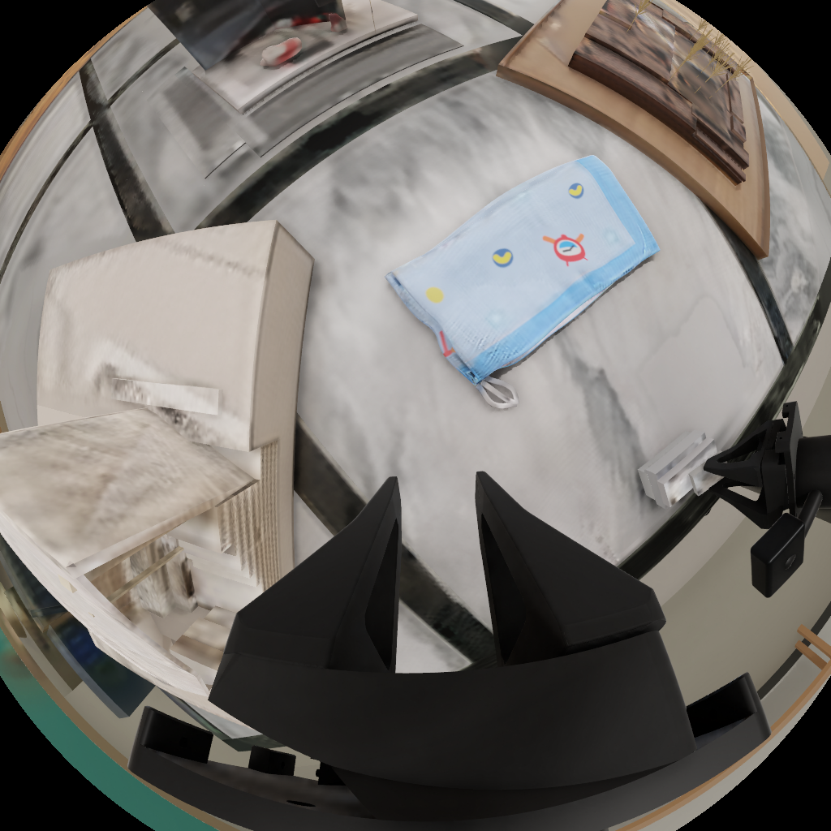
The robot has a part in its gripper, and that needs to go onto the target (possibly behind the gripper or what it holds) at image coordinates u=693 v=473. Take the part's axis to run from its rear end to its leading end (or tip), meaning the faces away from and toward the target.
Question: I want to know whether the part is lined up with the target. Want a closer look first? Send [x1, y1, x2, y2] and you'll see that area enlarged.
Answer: [630, 420, 750, 540]
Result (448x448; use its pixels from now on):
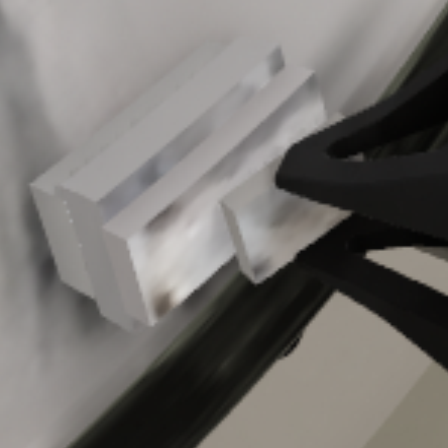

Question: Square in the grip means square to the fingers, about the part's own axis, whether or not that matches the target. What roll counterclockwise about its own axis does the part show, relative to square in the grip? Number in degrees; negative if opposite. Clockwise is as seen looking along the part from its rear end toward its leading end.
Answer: 1.2

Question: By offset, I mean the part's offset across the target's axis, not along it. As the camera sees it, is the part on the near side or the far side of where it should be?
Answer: the far side

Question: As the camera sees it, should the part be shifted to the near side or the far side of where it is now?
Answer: the near side

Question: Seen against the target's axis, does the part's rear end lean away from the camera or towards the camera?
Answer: towards

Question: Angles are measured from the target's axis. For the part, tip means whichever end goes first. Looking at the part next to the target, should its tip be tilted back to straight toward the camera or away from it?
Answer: Its tip should be tilted back toward the camera.

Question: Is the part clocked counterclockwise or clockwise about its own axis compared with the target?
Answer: counterclockwise

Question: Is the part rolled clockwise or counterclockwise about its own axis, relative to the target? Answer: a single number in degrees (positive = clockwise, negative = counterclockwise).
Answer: -3.1

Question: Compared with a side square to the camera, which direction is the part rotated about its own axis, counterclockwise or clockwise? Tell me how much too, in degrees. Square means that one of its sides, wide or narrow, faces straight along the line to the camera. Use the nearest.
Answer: 28.5° clockwise

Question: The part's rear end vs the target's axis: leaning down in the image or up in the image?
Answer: down

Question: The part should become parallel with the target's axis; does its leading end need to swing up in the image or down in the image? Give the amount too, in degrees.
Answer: 10.3° down

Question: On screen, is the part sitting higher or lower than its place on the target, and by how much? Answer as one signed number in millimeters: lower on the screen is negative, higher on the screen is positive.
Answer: +6.1 mm

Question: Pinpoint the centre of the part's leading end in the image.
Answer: (290, 192)

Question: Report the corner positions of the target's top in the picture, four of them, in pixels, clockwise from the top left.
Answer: (125, 240), (315, 69), (335, 158), (150, 328)

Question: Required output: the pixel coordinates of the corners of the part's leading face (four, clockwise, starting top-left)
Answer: (219, 199), (337, 111), (357, 185), (241, 270)

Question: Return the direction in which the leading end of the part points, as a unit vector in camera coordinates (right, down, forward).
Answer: [0.26, -0.22, 0.94]

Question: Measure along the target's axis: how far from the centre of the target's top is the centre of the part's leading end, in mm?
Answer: 7.1 mm

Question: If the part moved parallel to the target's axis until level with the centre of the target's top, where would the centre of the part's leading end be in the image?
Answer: (273, 186)
